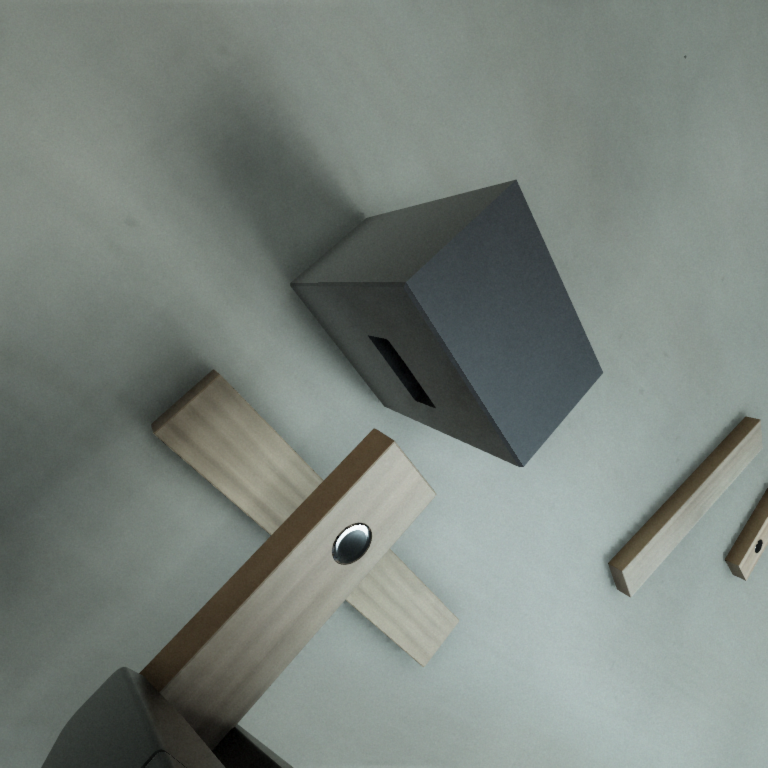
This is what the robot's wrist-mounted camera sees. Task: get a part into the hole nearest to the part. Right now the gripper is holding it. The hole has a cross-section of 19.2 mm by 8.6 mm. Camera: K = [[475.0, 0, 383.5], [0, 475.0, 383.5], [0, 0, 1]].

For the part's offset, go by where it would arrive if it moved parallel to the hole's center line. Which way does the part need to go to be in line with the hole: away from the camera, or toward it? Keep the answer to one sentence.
It needs to go away from the camera.
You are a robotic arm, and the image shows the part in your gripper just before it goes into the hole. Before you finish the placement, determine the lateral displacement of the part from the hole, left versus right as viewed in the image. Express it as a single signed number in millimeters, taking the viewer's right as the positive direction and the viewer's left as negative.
+12.6 mm
